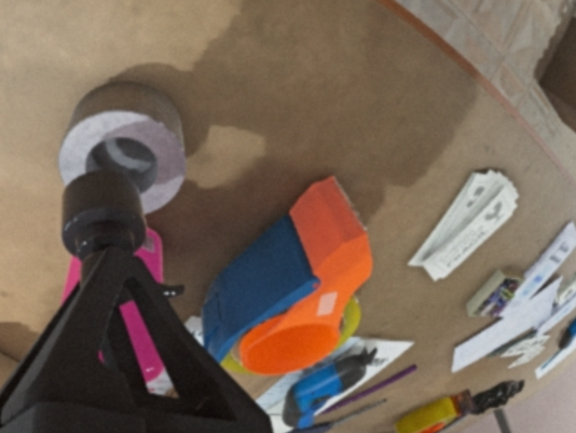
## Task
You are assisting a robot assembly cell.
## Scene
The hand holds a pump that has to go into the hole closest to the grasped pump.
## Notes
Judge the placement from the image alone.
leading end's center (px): (101, 201)
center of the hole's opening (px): (121, 169)
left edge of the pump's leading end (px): (61, 199)
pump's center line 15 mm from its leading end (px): (103, 225)
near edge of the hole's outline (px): (126, 137)
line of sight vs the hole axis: 34.8°
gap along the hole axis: 24.0 mm
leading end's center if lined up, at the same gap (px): (117, 199)
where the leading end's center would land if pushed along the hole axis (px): (106, 170)
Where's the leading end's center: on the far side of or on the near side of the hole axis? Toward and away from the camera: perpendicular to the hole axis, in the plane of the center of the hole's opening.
far side
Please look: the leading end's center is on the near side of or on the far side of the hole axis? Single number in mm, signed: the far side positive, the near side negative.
2.1
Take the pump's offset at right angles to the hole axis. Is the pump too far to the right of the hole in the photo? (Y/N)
N
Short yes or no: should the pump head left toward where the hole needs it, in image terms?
No
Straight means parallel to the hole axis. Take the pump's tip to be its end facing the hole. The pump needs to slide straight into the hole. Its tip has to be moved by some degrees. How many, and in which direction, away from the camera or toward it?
3.1 degrees, away from the camera.
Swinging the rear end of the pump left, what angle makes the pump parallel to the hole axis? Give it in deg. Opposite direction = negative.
10.0
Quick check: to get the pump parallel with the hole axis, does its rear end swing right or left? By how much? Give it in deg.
10.0° left
